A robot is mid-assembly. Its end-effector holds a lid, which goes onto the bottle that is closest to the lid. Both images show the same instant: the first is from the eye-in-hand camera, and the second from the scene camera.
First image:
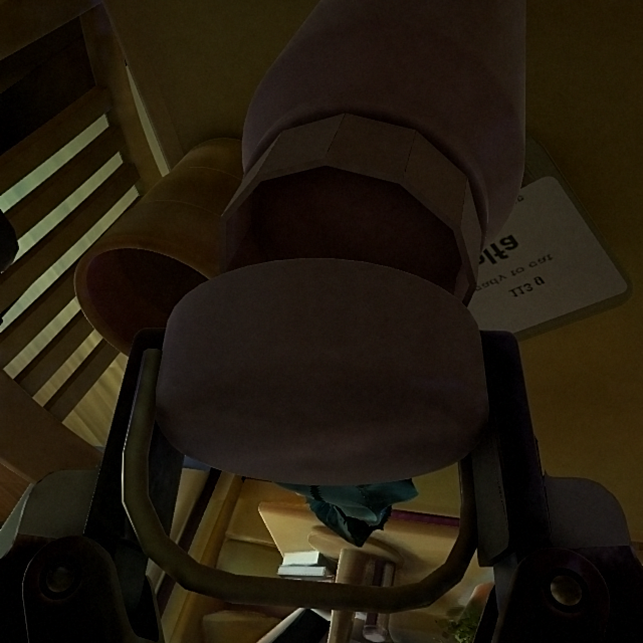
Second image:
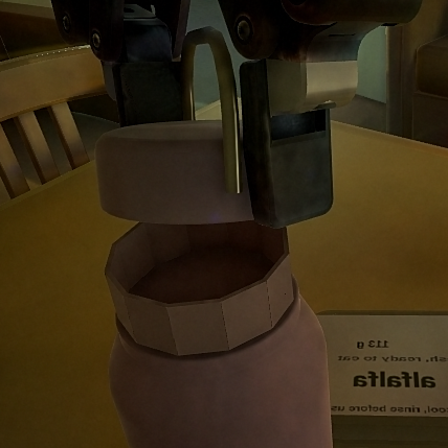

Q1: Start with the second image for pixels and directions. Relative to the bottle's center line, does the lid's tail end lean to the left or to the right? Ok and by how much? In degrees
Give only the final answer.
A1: Right, 6°

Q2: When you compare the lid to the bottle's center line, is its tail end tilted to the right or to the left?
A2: Right

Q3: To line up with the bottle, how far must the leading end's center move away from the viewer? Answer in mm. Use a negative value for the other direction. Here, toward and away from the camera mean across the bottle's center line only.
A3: -3.0

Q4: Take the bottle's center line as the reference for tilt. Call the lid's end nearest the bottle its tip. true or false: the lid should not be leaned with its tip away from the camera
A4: false

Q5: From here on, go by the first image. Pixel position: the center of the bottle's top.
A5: (340, 277)

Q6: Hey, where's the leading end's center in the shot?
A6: (322, 348)

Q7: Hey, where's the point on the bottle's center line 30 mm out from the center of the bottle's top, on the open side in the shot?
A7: (302, 392)

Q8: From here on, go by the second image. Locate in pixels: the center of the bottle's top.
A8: (198, 248)

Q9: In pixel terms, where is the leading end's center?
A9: (211, 199)

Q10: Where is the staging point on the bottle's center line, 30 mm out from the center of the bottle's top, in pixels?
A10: (180, 154)

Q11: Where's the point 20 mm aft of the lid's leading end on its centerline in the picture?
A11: (207, 127)

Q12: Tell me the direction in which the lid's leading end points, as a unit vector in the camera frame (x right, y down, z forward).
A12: [0.01, 0.96, 0.29]

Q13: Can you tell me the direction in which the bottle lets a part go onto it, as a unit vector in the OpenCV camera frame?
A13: [0.05, 0.82, 0.57]

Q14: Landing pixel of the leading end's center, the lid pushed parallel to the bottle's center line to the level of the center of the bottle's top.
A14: (218, 239)

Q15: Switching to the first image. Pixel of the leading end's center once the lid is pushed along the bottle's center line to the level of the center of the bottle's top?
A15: (338, 301)
